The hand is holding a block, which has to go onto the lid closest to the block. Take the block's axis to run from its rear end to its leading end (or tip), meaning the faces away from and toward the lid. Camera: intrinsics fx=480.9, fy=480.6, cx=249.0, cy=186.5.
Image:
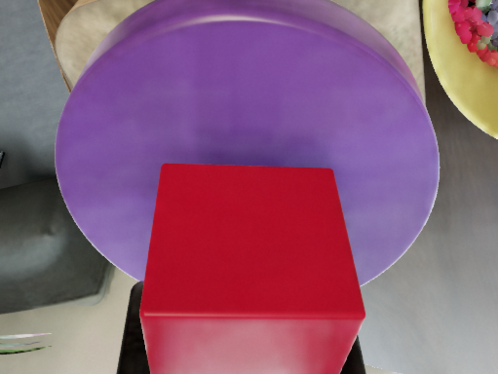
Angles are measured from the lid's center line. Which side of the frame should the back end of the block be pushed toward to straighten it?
Left
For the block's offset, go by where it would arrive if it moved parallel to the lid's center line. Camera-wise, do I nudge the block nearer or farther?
farther
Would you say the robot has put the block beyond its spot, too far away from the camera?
No
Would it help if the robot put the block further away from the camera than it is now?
Yes
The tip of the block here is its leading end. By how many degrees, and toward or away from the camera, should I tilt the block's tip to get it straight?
4 degrees, away from the camera.
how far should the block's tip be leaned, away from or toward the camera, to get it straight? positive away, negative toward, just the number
+4°
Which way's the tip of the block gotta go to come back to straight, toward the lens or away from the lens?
Away
